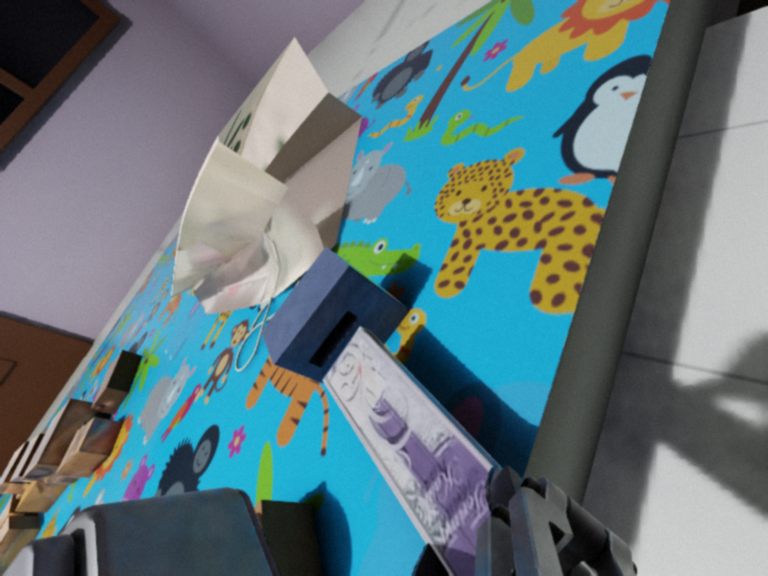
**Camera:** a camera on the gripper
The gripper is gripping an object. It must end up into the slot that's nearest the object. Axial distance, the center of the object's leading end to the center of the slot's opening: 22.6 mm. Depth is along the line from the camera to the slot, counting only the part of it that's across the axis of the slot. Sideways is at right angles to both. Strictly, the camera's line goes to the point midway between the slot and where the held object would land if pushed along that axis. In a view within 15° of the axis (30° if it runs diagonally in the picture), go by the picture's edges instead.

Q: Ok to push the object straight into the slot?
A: No. Swing the object's tail end 2 degrees left and 6 degrees closer to the camera, pivoting on its leading end. Twist it 3 degrees clockwise, as seen from its tail end. Then slide it straight in.

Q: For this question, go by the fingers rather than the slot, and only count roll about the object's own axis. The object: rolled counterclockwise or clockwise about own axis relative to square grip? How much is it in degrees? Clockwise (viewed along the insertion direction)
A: Counterclockwise, 1 degree

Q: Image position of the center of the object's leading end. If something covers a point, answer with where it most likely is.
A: (345, 354)

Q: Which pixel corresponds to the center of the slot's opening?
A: (334, 339)

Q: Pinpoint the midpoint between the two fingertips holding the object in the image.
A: (469, 510)

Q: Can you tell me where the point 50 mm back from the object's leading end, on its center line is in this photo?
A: (382, 401)

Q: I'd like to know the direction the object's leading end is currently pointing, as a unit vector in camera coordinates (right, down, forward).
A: [-0.55, -0.44, 0.71]

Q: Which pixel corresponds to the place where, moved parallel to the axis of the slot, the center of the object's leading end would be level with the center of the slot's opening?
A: (334, 339)
